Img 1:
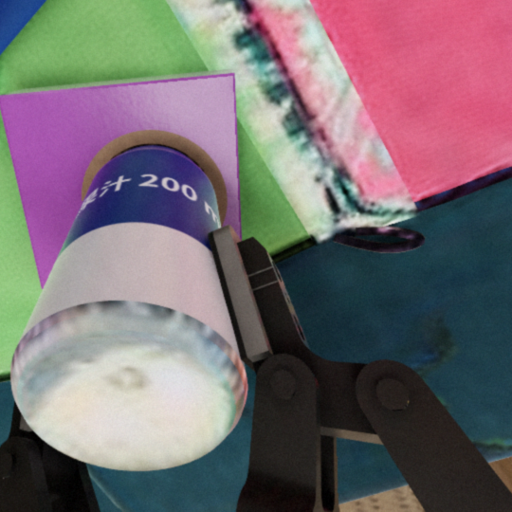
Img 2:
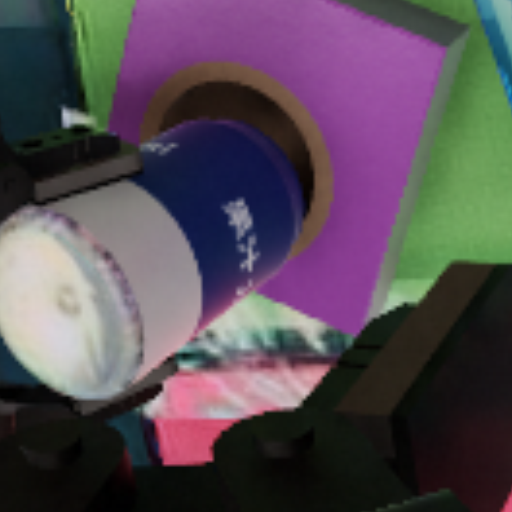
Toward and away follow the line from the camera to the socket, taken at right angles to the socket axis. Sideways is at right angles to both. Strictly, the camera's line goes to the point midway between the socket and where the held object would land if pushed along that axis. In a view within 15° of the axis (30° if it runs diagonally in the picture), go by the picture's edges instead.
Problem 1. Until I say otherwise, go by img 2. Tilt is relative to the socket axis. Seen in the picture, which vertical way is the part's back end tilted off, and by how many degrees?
Up, 4.9°

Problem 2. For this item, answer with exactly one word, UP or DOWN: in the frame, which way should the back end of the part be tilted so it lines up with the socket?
DOWN

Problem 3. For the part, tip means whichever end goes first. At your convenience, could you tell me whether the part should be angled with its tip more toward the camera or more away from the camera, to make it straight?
Away

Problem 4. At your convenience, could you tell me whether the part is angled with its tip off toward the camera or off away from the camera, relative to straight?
Toward

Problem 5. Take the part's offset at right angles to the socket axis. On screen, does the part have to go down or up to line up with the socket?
Up

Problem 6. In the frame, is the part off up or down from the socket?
down

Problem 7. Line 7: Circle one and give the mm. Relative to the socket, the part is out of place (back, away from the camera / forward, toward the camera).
Forward, toward the camera, 2 mm

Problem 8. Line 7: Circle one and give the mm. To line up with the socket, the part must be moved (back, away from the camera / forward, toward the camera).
Back, away from the camera, 2 mm
